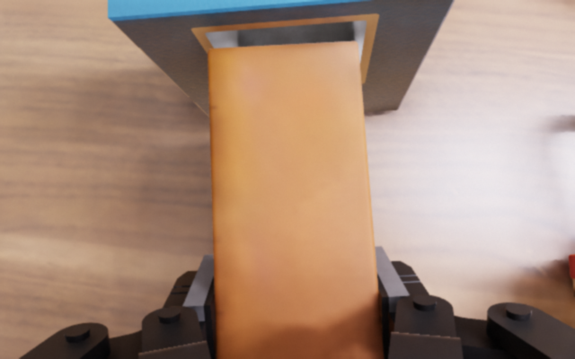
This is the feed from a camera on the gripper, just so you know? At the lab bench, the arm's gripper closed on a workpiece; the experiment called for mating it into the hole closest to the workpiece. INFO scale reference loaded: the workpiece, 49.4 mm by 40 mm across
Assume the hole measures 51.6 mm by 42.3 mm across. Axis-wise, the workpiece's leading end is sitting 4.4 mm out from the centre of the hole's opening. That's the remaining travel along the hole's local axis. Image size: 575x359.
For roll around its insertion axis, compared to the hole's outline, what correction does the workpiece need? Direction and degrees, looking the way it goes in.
Counterclockwise 5°
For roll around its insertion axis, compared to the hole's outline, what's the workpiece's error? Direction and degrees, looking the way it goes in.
Clockwise 5°
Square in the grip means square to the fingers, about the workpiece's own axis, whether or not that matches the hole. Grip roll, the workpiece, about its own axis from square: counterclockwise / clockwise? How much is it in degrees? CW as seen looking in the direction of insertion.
0°
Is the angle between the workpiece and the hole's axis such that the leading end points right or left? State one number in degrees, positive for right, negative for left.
-1
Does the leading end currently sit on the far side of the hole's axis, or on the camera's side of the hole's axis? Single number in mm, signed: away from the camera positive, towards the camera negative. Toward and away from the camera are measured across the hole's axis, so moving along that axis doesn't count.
2
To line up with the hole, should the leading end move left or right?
right
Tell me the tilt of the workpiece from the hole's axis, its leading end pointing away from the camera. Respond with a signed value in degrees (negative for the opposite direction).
3
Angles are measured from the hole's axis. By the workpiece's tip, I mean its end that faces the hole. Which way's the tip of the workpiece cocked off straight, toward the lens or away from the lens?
Away
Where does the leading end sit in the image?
[283, 77]
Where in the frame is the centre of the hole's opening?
[292, 60]
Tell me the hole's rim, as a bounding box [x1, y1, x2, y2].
[204, 20, 367, 89]
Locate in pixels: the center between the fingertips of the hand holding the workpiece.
[295, 287]
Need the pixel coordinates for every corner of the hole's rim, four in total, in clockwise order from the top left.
[204, 32], [367, 20], [357, 81], [239, 89]
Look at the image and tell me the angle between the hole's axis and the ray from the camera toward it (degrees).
70
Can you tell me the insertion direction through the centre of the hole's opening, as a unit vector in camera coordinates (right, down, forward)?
[-0.04, -0.99, 0.12]
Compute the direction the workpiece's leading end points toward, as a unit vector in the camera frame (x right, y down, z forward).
[-0.05, -0.98, 0.17]
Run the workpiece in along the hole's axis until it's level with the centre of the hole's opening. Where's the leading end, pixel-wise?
[283, 63]
